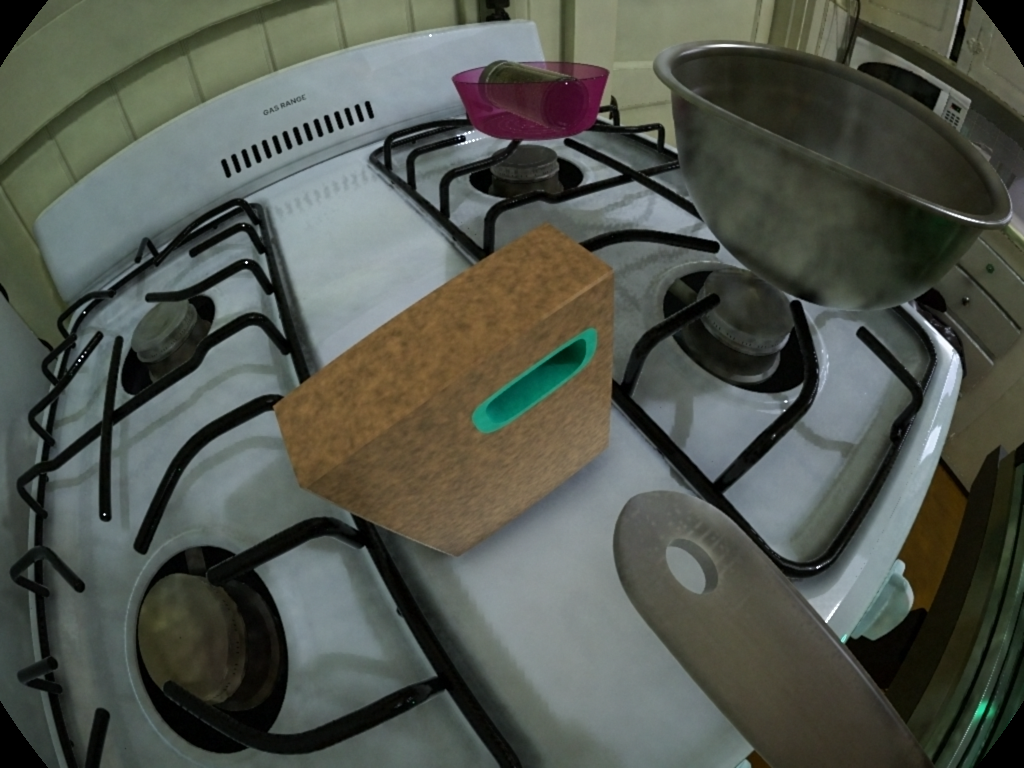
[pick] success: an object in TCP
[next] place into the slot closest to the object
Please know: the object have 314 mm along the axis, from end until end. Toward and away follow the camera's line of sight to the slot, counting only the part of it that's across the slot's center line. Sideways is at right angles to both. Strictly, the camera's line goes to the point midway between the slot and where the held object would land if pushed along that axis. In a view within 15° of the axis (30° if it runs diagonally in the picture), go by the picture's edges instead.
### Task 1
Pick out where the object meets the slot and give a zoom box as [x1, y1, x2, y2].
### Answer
[434, 178, 1024, 768]
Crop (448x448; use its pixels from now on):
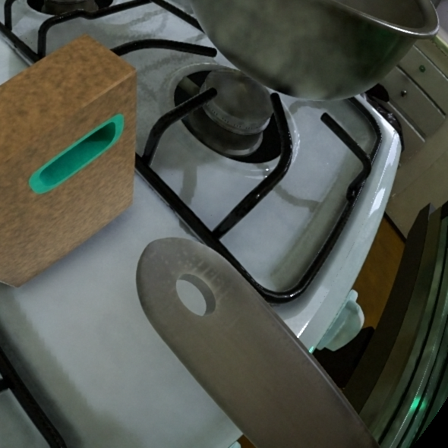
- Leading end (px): x=148, y=247
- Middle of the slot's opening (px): x=79, y=155
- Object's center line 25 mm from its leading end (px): x=215, y=323
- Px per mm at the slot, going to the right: 3.8
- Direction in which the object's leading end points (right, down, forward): [-0.56, -0.64, 0.53]
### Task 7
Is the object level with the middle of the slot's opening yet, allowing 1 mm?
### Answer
No
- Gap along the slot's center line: 28.7 mm
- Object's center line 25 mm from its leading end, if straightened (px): x=215, y=323
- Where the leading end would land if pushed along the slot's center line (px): x=78, y=167
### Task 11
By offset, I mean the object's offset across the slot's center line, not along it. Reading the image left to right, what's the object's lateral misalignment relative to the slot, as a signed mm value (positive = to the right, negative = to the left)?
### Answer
-2.5 mm
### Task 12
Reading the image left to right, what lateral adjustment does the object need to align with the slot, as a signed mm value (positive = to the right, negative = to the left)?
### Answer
+2.5 mm
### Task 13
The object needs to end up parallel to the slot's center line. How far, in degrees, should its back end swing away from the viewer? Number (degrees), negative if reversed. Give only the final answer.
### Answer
1
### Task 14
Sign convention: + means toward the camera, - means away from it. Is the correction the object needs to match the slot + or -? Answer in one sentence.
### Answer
The correction is +.
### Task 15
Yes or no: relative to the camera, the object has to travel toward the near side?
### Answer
Yes
